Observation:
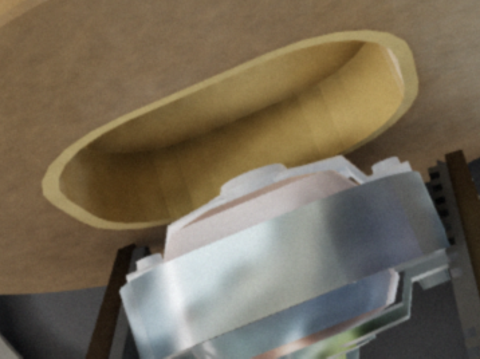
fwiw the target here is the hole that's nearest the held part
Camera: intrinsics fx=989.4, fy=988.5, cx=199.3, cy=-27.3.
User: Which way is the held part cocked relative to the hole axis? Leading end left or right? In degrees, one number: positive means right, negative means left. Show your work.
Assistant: Leading end at [251, 176]
30 mm back along its center line: [309, 327]
If it were straight, that would be at [305, 326]
The difference has a component of 3.0 px right
At about 5.43 px/mm, that's 3.0 / 5.43 = 0.6 mm
Its back end leans asin(0.6 / 30) = 1° that way, so its leading end points left
Answer: -1
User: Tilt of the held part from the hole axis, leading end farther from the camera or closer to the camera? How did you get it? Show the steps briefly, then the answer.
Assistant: If it were straight, the held part would be seen about 71° from end-on
It's seen about 81° from end-on
Its back end leans 81 - 71 = 10° farther from the camera, so its leading end points closer to the camera
Answer: Closer
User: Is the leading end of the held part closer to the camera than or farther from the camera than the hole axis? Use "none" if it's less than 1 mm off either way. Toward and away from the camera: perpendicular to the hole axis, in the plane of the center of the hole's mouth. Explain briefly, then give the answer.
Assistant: Leading end at [251, 176], hole at [239, 141]
Gap along the axis ≈ 1.6 mm
Pushed straight in, it lands at [249, 168]
Its miss has a component of 29.1 px farther from the camera
Scale that way ≈ 1.87 px/mm
Offset = 29.1 / 1.87 = 15.6 mm
Answer: Farther
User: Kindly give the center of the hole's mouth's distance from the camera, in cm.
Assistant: 18.6 cm
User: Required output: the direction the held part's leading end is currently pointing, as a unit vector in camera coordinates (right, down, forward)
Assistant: [-0.34, -0.87, 0.36]
